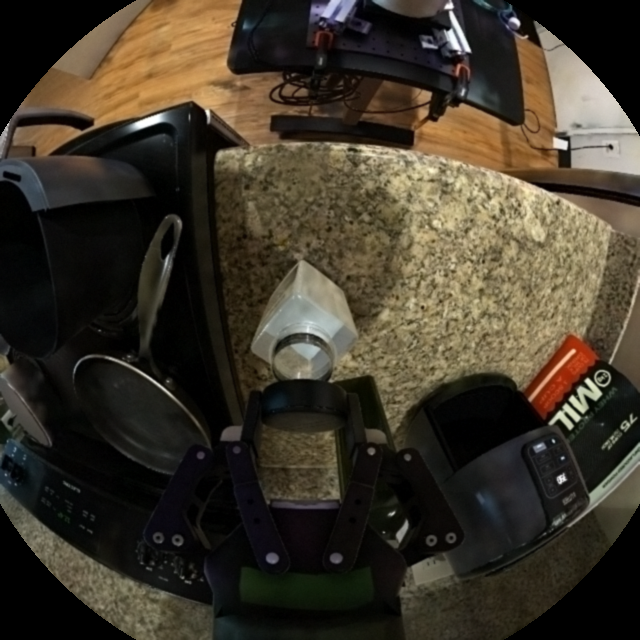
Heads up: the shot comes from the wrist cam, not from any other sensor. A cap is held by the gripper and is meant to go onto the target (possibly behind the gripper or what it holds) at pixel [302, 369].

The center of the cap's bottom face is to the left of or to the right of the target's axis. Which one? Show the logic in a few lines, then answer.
Leading end at [304, 396], target at [302, 369]
Gap along the axis ≈ 30.6 mm
Pushed straight on, it lands at [305, 368]
Its miss has a component of 2.8 px to the right
Scale that way ≈ 1.33 px/mm
Offset = 2.8 / 1.33 = 2.1 mm
Answer: right
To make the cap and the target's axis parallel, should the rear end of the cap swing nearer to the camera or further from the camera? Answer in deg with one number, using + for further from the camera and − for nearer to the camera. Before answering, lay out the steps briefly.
Leading end at [304, 396]
10 mm back along its center line: [304, 410]
If it were straight, that would be at [304, 406]
The difference has a component of 4.8 px further from the camera
At about 1.09 px/mm, that's 4.8 / 1.09 = 4.4 mm
Its rear end leans asin(4.4 / 10) = 26° that way, so its leading end points nearer to the camera
Answer: -26
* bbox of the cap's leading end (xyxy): [262, 378, 346, 408]
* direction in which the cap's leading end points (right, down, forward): [-0.01, -0.79, 0.62]
